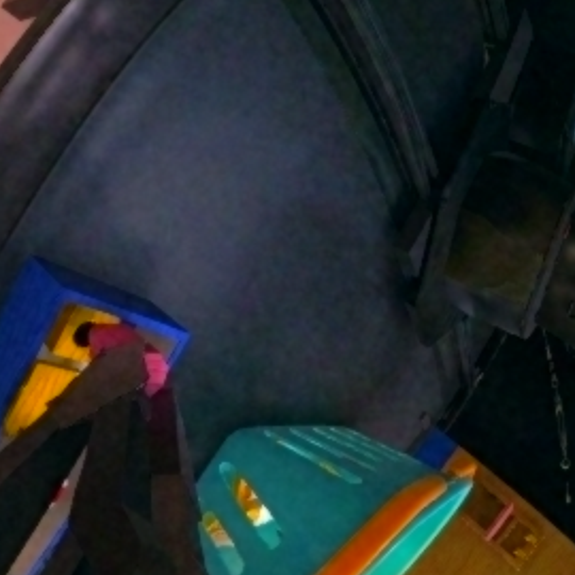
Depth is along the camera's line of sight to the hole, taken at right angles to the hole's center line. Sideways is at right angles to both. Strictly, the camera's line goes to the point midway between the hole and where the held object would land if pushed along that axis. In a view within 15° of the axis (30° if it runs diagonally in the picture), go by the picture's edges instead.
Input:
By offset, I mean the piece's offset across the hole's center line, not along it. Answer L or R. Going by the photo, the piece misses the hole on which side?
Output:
R

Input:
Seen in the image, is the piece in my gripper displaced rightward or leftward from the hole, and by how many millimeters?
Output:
Rightward, 3.7 mm

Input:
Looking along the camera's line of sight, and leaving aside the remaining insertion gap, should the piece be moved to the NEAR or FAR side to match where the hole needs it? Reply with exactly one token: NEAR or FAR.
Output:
FAR

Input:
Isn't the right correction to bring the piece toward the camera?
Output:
No
